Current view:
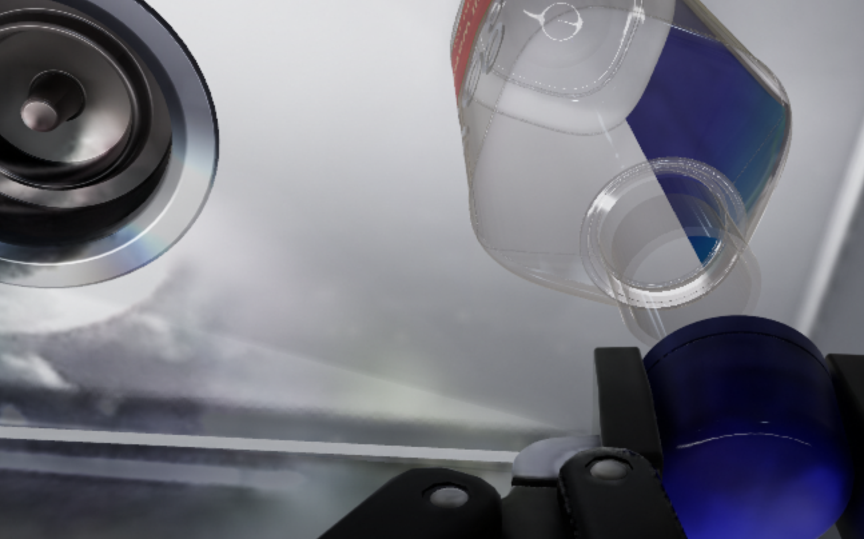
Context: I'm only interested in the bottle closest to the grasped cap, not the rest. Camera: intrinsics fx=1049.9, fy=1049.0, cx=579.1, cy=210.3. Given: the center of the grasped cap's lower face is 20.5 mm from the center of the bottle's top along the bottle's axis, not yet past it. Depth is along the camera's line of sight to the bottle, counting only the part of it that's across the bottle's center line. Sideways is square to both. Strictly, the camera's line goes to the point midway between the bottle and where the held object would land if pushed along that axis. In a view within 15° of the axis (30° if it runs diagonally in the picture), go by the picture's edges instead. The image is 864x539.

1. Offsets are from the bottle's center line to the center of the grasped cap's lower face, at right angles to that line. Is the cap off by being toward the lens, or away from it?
Away from the lens, 6.4 mm.
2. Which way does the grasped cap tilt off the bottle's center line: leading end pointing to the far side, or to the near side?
Near side
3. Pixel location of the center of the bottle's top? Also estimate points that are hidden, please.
(690, 291)
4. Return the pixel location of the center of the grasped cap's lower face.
(730, 391)
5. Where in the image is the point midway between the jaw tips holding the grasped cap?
(723, 404)
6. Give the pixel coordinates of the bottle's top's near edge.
(663, 234)
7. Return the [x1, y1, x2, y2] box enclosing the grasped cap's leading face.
[631, 313, 829, 460]
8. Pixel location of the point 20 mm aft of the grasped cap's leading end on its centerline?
(746, 489)
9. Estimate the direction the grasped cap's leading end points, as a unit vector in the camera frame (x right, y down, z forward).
[0.00, -0.55, 0.83]
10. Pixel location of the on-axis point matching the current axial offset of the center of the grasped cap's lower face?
(722, 358)
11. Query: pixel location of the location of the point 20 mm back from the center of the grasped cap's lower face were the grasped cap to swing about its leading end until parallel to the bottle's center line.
(769, 474)
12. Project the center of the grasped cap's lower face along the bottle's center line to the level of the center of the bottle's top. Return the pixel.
(697, 322)
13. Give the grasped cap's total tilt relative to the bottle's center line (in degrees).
12°
